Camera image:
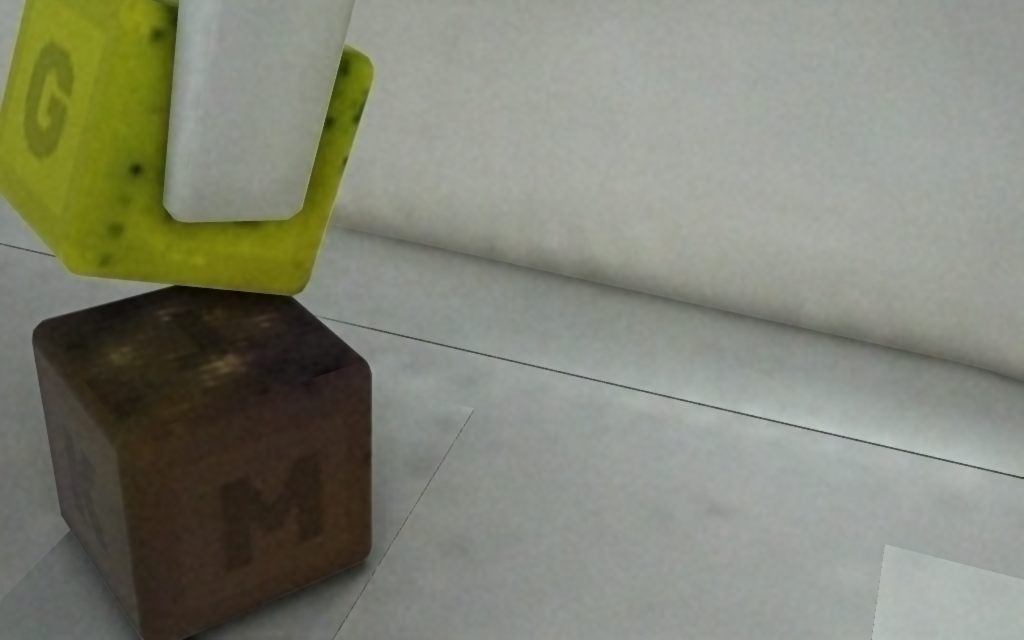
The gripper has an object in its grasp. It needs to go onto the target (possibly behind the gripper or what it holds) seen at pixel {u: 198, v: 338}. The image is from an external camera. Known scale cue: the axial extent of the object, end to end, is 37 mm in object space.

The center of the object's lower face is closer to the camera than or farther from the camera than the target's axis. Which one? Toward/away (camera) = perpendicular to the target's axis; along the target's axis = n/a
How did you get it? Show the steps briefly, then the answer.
Lower end at (144, 242), target at (198, 338)
Gap along the axis ≈ 8.0 mm
Pushed straight on, it lands at (149, 290)
Its miss has a component of 51.7 px farther from the camera
Scale that way ≈ 3.4 px/mm
Offset = 51.7 / 3.4 = 15.2 mm
Final answer: Farther
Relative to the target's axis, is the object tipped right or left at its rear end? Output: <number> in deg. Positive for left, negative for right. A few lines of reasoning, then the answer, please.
Lower end at (144, 242)
10 mm back along its center line: (161, 178)
If it were straight, that would be at (137, 179)
The difference has a component of 24.4 px right
At about 7.32 px/mm, that's 24.4 / 7.32 = 3.3 mm
Its rear end leans asin(3.3 / 10) = 19° that way, so its lower end points left
Final answer: -19
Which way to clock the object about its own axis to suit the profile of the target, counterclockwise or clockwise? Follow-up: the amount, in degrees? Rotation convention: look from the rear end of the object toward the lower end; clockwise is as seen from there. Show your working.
Across its lower end, its midline runs from (20, 227) to (252, 255)
Matched to the target, that would run from (20, 228) to (251, 255)
So it's rolled about 0°
Final answer: 0 deg
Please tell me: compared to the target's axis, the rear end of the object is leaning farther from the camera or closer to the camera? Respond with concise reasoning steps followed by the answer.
If it were straight, the object would be seen about 64° from end-on
It's seen about 73° from end-on
Its rear end leans 73 - 64 = 9° farther from the camera, so its lower end points closer to the camera
Final answer: Farther
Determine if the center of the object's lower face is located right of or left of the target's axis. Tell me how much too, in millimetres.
Left, 6.1 mm
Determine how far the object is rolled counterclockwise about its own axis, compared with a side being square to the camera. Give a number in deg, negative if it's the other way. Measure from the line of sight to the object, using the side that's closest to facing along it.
27
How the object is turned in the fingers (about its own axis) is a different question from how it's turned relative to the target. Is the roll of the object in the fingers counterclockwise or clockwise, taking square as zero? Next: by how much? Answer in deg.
Counterclockwise, 2 deg
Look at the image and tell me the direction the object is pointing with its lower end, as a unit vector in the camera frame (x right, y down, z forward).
[-0.33, 0.90, 0.27]
